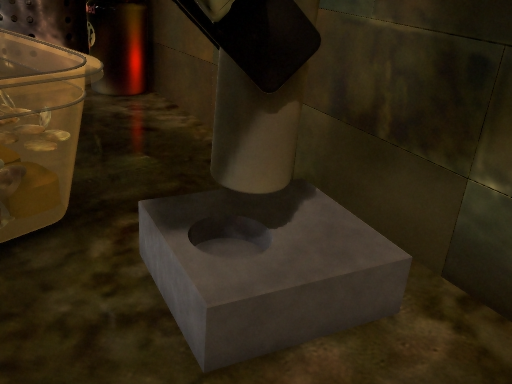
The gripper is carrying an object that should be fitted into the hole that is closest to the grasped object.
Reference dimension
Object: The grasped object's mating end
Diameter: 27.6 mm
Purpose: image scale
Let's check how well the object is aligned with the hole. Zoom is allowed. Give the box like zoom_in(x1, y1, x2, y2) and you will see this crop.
zoom_in(70, 10, 360, 300)
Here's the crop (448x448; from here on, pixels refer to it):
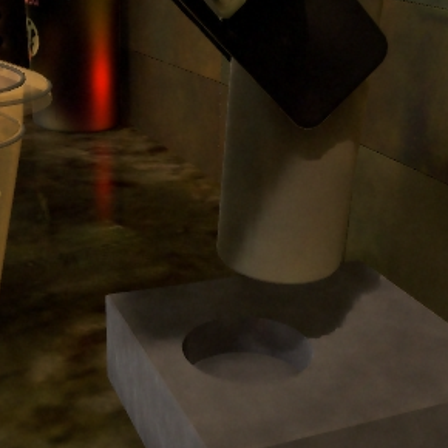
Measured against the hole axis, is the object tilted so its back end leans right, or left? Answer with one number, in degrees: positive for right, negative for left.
+1.9
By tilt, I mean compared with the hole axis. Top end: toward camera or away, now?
toward
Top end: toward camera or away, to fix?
away
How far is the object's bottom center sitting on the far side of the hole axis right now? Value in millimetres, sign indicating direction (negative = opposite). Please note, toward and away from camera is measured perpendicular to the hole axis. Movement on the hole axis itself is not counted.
+2.7
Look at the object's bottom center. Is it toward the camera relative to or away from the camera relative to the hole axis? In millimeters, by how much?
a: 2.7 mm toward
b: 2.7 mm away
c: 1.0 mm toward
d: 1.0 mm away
b
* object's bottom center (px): [278, 254]
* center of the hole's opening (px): [248, 347]
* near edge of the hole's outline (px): [244, 383]
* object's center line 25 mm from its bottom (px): [291, 147]
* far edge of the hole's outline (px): [251, 317]
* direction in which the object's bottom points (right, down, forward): [-0.11, 0.87, 0.48]
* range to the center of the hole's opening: 17.8 cm
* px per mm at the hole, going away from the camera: 2.2
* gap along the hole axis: 22.4 mm
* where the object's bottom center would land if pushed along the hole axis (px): [271, 343]
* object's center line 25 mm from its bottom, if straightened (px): [287, 143]
